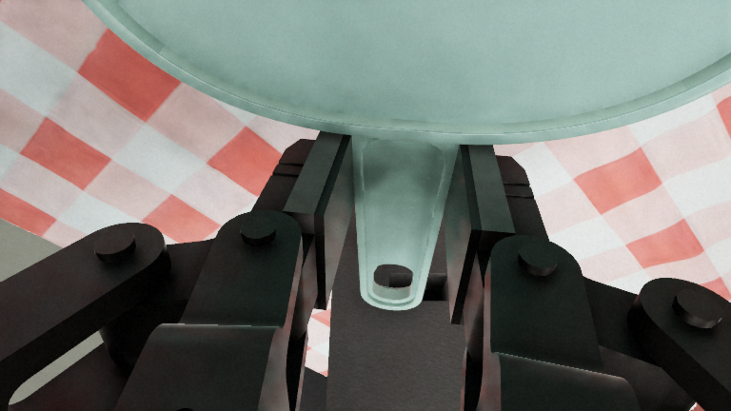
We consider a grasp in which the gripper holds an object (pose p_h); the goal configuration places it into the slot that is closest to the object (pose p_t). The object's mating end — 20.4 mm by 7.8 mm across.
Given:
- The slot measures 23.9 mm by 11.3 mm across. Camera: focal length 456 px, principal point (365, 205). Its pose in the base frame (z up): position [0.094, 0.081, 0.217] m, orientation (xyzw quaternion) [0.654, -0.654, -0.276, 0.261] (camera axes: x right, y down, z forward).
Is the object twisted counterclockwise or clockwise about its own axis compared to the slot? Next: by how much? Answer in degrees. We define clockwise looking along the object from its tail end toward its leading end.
6 degrees clockwise
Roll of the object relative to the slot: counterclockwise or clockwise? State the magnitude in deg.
6 degrees clockwise
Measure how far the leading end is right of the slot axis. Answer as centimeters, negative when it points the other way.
-0.89
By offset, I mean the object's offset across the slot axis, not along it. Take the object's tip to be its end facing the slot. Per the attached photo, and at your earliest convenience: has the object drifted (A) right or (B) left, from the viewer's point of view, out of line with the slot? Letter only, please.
B
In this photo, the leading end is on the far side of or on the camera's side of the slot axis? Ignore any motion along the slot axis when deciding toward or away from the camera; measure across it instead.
camera's side
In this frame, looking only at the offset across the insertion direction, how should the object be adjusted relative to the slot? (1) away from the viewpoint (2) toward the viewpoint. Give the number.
1
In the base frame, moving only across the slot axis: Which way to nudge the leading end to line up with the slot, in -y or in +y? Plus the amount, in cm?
1.21 cm -y
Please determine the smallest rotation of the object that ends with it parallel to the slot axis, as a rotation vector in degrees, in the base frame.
[0, -12, 0]
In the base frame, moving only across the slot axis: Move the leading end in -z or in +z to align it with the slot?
-z
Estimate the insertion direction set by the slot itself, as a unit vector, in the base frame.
[-0.95, 0.00, -0.31]
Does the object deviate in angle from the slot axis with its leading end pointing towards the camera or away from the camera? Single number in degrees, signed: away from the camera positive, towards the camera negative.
-12
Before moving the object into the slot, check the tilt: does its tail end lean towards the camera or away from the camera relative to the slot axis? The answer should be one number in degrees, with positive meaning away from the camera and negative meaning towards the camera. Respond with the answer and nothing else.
+12
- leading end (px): (390, 300)
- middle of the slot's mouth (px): (419, 286)
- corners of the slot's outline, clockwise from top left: (388, 272), (448, 273), (450, 301), (389, 300)
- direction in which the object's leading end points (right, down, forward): [0.00, 0.63, 0.77]
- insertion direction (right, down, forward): [0.01, 0.46, 0.89]
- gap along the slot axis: 2.24 cm
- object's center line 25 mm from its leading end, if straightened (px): (393, 276)
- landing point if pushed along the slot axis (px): (388, 316)
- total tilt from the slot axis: 12 degrees
